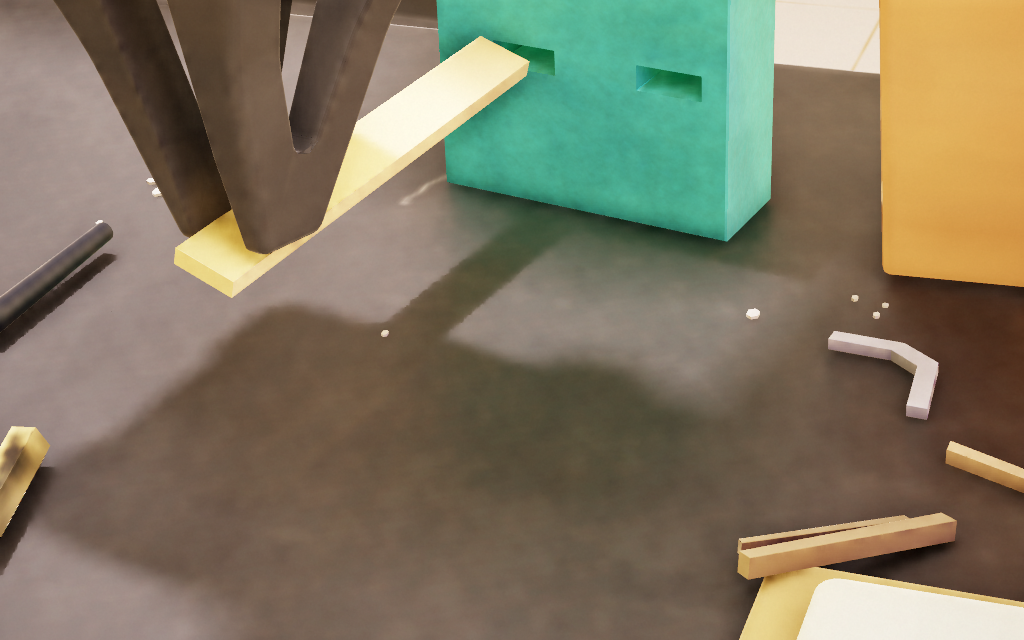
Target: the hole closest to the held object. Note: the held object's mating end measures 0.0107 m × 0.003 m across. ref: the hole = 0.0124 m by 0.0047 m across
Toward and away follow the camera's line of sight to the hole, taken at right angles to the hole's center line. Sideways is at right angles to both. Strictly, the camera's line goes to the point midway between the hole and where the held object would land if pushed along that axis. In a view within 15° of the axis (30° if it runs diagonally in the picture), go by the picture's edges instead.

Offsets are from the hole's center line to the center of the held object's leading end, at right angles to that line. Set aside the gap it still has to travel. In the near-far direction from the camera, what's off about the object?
It's too far from the camera.

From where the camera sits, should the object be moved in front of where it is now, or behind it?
in front

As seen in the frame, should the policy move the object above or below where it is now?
Below

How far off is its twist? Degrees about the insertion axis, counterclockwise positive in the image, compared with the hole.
-16

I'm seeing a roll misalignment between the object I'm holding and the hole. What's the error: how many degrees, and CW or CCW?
16° CW

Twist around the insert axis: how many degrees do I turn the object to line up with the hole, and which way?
16°, counterclockwise
